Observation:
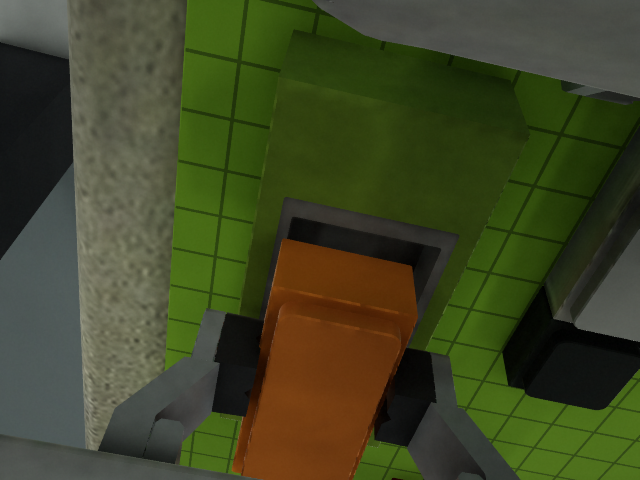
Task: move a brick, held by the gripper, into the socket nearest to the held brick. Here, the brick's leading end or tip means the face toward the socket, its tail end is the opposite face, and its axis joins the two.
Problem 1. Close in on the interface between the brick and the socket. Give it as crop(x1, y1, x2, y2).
crop(150, 90, 540, 480)
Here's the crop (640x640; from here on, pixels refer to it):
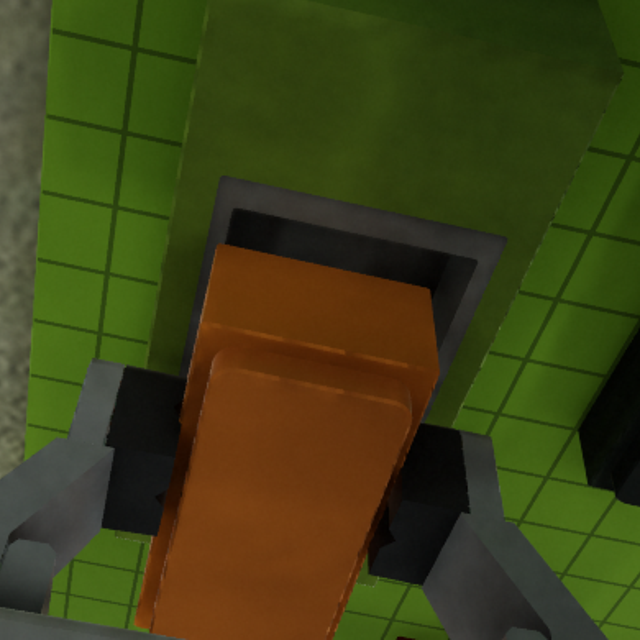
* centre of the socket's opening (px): (305, 391)
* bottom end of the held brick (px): (277, 423)
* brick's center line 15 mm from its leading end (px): (271, 493)
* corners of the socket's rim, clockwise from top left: (233, 207), (479, 260), (359, 531), (169, 494)
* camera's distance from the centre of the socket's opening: 16.7 cm
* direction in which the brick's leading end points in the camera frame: [0.06, -0.54, 0.84]
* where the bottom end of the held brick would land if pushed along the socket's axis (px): (280, 398)

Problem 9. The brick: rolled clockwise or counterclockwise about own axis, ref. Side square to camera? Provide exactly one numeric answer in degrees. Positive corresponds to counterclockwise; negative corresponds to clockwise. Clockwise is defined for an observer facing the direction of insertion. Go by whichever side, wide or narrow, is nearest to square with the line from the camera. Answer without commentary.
-9

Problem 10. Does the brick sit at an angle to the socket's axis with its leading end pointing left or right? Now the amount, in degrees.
left, 1°

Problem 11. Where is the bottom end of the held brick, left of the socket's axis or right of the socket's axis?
left

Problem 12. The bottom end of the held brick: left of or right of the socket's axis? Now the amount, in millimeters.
left, 3.9 mm

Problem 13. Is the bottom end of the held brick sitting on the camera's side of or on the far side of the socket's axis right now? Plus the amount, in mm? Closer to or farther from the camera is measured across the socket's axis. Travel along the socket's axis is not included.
far side, 2.2 mm

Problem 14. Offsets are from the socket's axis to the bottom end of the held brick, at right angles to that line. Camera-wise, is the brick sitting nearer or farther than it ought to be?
farther

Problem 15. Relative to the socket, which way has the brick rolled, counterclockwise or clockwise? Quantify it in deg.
0°

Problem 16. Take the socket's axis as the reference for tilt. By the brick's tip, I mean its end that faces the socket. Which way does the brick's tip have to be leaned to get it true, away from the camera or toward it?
Toward

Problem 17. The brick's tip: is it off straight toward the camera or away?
Away, by 6°.
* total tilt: 6°
